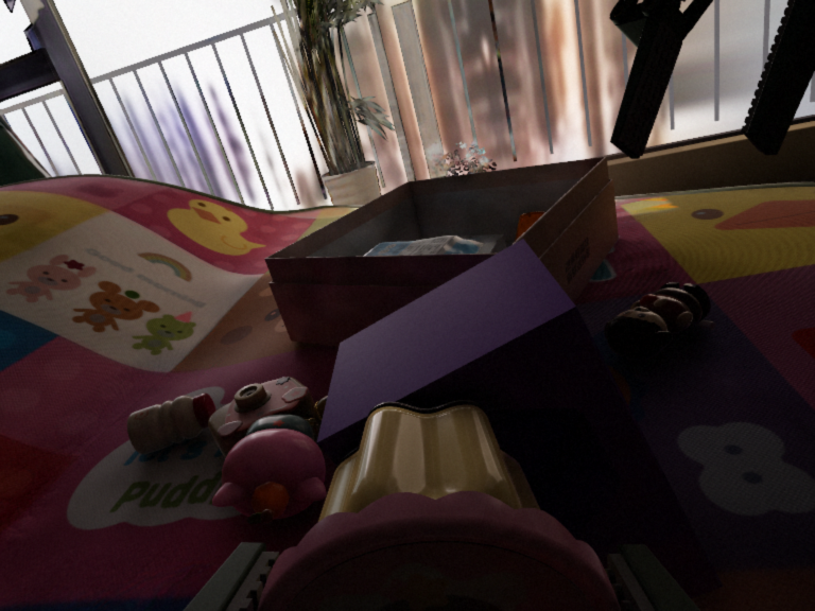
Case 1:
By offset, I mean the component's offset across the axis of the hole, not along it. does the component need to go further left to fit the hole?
no

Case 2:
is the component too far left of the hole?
yes

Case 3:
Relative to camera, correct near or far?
Far

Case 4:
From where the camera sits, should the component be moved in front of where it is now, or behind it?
behind
